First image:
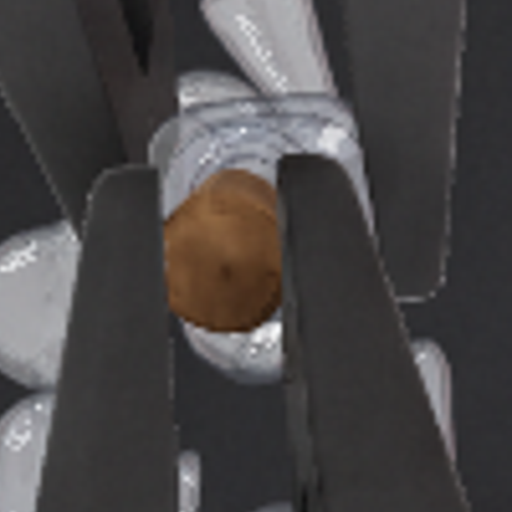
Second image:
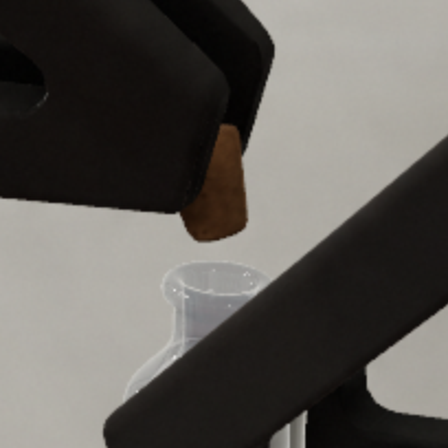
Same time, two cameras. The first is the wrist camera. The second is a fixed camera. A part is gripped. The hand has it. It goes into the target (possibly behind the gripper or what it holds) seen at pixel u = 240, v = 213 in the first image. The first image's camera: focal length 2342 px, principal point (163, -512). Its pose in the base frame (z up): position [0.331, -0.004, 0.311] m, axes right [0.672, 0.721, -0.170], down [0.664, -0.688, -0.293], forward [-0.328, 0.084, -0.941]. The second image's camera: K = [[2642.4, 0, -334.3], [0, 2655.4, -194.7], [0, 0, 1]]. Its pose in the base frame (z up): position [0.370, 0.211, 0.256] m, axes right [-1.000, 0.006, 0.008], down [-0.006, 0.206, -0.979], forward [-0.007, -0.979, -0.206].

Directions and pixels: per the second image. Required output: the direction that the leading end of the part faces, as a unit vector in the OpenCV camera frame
[0.25, 0.97, -0.04]

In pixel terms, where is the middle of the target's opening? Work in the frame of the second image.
(219, 279)

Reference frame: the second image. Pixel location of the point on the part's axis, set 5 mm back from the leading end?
(206, 183)

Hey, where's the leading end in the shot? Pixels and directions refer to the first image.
(240, 208)

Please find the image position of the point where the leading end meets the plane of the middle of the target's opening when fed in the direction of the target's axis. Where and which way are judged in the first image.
(250, 208)

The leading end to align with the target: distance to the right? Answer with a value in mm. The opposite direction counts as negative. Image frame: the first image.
-0.6

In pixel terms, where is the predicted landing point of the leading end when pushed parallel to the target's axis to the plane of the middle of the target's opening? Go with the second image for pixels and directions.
(218, 281)

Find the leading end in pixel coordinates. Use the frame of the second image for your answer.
(220, 236)

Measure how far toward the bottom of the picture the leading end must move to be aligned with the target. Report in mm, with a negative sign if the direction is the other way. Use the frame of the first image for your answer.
+0.3

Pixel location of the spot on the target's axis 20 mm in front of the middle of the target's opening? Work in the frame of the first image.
(187, 212)

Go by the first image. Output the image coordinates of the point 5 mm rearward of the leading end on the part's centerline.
(229, 240)

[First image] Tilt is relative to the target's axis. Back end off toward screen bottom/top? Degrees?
Toward screen bottom, 21°

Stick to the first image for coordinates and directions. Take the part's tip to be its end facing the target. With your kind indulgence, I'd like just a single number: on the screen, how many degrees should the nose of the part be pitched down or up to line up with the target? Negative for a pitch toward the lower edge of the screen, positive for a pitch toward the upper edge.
-21°

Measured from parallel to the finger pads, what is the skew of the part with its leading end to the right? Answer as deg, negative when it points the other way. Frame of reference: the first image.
+10

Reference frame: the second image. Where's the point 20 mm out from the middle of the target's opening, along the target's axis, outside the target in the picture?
(230, 70)
